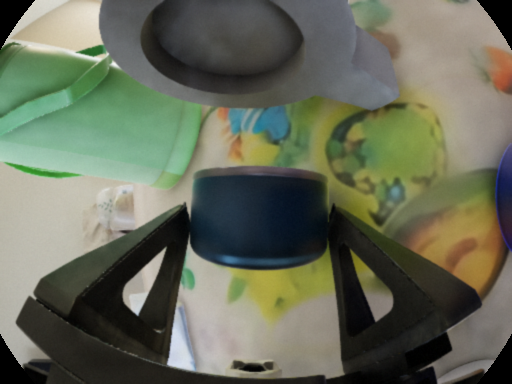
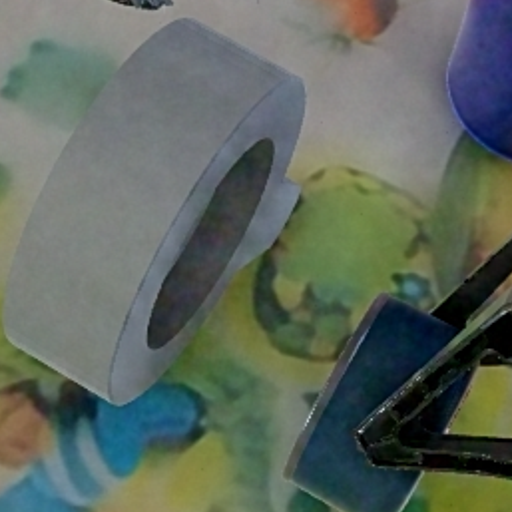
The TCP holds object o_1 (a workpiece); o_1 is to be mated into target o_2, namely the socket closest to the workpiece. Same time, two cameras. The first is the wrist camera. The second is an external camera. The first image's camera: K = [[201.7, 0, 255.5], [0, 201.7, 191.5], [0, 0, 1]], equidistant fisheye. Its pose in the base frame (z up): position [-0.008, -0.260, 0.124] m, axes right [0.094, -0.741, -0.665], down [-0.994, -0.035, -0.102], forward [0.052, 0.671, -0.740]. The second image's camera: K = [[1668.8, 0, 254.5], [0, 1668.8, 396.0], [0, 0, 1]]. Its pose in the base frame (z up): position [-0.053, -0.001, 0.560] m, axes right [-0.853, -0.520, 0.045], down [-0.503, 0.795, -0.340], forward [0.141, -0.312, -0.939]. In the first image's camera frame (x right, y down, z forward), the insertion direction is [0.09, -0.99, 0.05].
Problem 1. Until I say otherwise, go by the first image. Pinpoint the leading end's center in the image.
(260, 177)
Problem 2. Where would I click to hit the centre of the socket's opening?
(220, 54)
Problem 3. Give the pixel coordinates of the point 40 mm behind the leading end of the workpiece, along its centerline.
(258, 252)
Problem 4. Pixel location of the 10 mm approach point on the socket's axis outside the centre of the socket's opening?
(216, 71)
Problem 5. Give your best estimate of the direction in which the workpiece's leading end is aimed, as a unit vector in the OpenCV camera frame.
[0.03, -1.00, 0.05]
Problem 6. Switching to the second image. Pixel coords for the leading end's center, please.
(331, 383)
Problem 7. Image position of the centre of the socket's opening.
(211, 245)
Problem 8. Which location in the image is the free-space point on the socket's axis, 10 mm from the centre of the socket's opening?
(238, 260)
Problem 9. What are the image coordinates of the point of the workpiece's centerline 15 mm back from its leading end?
(370, 405)
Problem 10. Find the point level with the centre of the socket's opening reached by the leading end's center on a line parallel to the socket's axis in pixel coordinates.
(201, 308)
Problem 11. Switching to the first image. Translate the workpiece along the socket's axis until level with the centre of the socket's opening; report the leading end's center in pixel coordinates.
(268, 93)
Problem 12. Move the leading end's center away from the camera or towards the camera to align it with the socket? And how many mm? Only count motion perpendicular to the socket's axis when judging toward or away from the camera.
towards, 31 mm
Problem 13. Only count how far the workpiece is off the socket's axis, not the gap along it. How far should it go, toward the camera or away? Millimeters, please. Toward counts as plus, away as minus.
+31 mm
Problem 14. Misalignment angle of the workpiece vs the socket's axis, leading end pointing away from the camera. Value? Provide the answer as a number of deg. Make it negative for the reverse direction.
0.5
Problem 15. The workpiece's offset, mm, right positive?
27 mm
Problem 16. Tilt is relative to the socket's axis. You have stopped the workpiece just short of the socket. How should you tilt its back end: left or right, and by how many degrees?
Left, 3.4°
